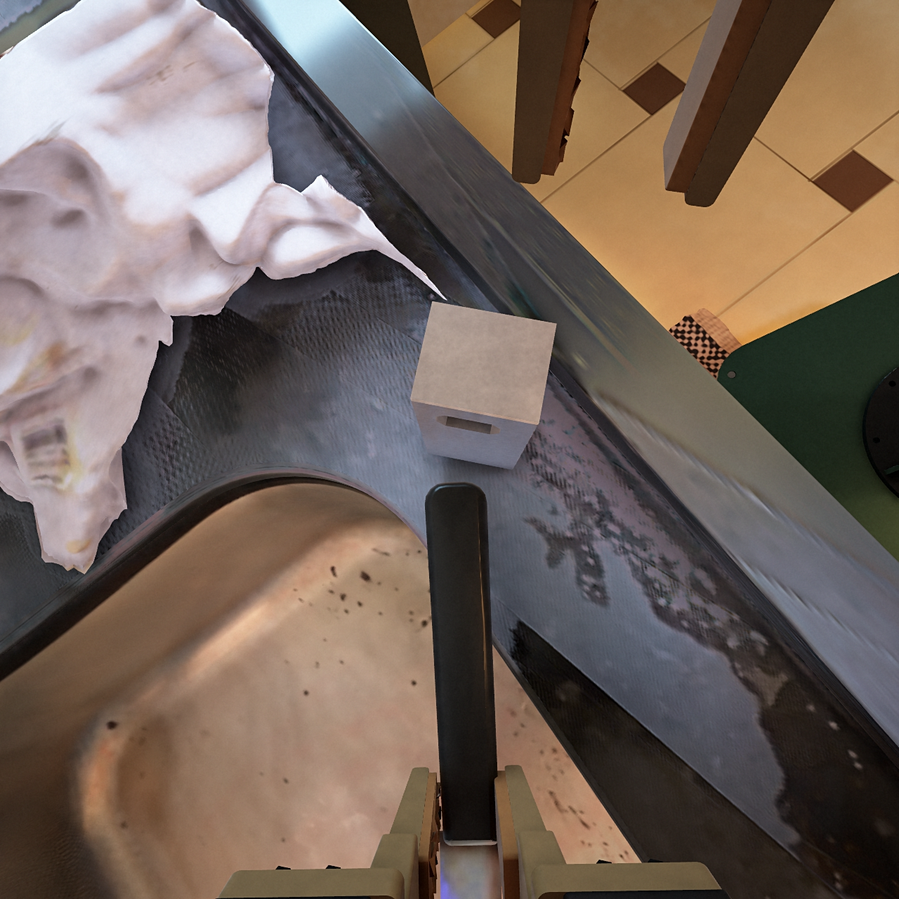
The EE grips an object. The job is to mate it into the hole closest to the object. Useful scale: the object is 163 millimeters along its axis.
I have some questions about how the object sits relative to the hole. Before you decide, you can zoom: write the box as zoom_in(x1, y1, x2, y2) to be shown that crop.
zoom_in(240, 330, 610, 700)
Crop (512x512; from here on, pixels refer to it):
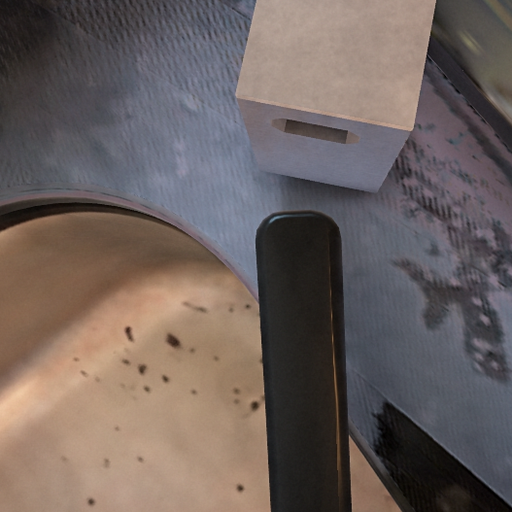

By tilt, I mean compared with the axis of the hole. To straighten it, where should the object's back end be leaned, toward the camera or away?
It should be leaned away from the camera.

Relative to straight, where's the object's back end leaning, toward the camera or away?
It's leaning toward the camera.

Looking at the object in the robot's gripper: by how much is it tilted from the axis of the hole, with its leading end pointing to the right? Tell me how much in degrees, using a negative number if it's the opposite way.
-14

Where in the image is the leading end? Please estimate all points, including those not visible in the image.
[296, 212]

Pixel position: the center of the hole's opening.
[314, 131]

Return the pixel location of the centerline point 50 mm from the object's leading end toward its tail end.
[307, 466]

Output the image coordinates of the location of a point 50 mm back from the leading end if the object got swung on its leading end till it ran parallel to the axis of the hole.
[245, 458]

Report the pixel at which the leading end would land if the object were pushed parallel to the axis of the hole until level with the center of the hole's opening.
[312, 131]
